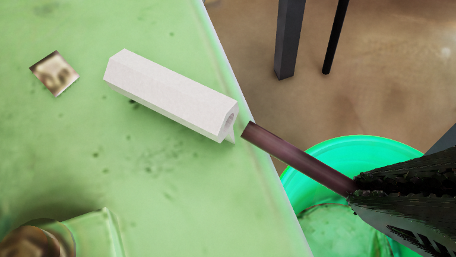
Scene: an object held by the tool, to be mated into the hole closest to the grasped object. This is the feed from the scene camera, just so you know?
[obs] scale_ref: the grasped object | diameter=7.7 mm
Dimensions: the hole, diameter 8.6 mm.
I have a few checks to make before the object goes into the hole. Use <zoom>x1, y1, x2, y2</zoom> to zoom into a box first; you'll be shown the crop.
<zoom>190, 40, 330, 180</zoom>
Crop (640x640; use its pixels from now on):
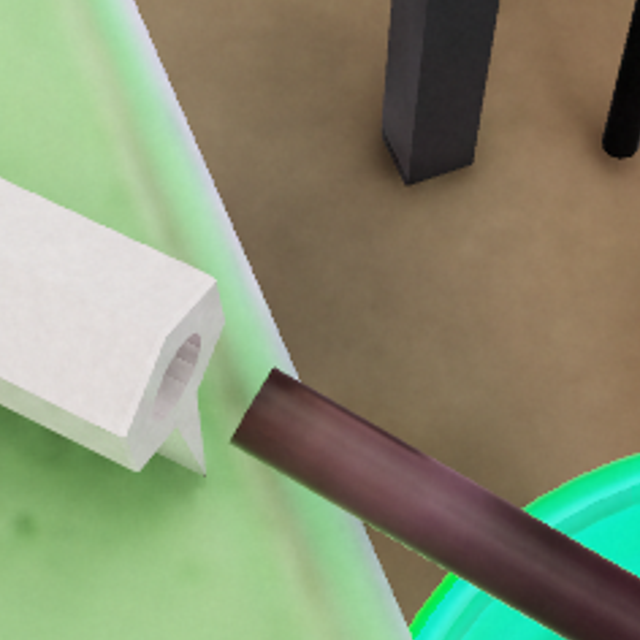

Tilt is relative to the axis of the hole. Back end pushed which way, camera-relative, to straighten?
Toward the camera.

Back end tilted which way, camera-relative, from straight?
Away from the camera.

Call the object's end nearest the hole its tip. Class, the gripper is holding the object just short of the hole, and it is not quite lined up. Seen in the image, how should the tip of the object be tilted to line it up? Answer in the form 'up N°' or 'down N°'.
down 4°
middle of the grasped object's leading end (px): (250, 405)
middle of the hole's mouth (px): (177, 377)
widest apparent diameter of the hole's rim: 97 px
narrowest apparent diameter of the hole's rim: 26 px
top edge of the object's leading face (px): (273, 365)
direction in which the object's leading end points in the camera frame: [-0.86, -0.50, 0.07]

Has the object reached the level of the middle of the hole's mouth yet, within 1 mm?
no
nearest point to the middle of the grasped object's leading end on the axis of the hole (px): (252, 413)
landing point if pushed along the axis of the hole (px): (174, 368)
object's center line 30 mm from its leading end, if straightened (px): (578, 562)
